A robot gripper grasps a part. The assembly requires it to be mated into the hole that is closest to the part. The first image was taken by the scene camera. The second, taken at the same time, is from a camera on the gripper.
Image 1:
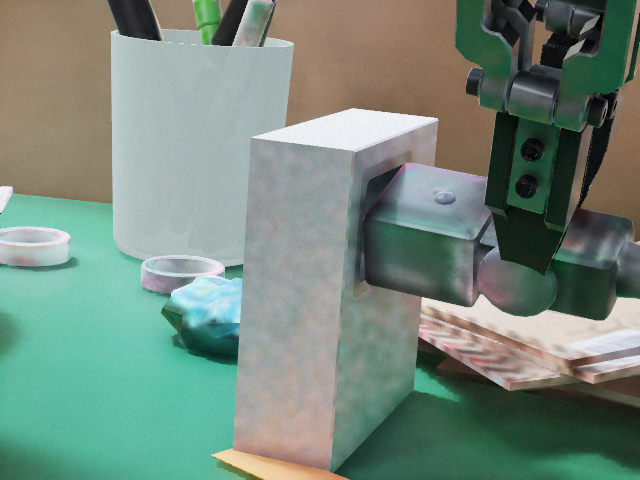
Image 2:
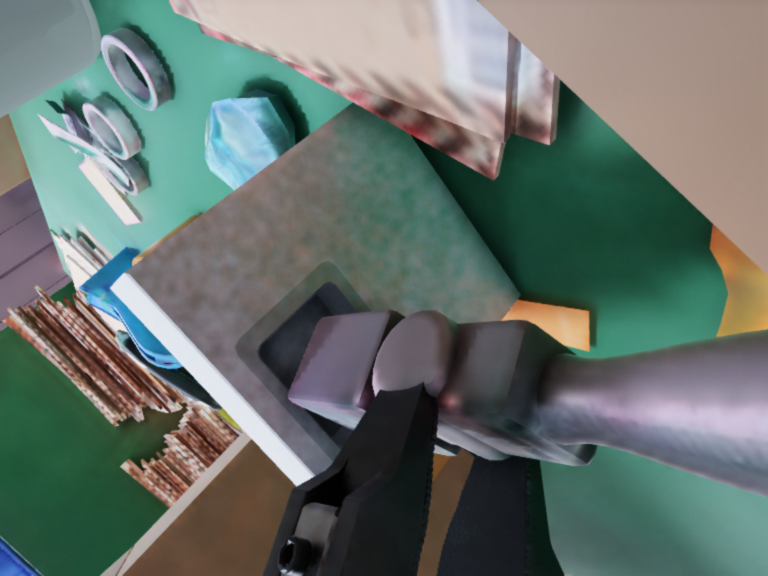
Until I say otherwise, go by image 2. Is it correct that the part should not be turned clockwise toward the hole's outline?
No
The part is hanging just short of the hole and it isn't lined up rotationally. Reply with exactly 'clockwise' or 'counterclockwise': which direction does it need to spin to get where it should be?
clockwise
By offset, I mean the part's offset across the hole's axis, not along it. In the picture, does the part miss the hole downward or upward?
It misses downward in the picture.
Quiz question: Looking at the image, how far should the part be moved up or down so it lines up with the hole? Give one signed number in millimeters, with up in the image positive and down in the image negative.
+3.8 mm
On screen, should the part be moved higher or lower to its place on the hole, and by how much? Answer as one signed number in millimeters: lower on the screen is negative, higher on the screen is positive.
+3.8 mm
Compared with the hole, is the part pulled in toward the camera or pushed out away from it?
Pushed out
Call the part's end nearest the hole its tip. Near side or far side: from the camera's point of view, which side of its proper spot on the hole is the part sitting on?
Far side
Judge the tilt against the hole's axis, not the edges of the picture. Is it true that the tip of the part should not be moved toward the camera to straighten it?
Yes
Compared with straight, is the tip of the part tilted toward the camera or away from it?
The tip is tilted 4.6° toward the camera.
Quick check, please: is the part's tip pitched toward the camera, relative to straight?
Yes
